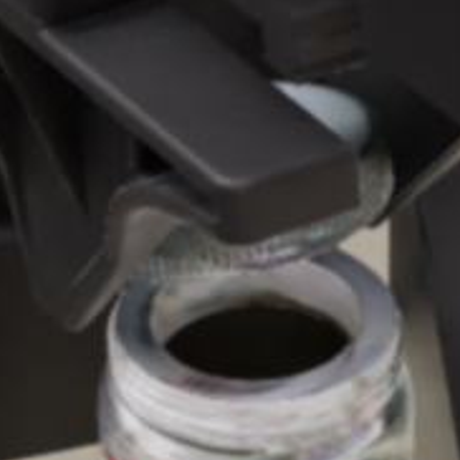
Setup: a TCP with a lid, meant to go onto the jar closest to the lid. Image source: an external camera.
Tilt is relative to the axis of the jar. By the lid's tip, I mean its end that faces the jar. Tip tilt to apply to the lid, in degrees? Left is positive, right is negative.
+8°
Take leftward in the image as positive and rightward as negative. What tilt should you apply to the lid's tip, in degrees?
8°
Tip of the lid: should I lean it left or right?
Left.
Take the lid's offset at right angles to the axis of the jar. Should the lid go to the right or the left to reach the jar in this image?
The right
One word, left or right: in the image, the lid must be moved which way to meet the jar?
right
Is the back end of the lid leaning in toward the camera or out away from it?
away
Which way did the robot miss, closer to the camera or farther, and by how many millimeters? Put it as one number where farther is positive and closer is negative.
+7.9 mm
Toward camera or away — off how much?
7.9 mm away from the camera.
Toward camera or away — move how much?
7.9 mm toward the camera.
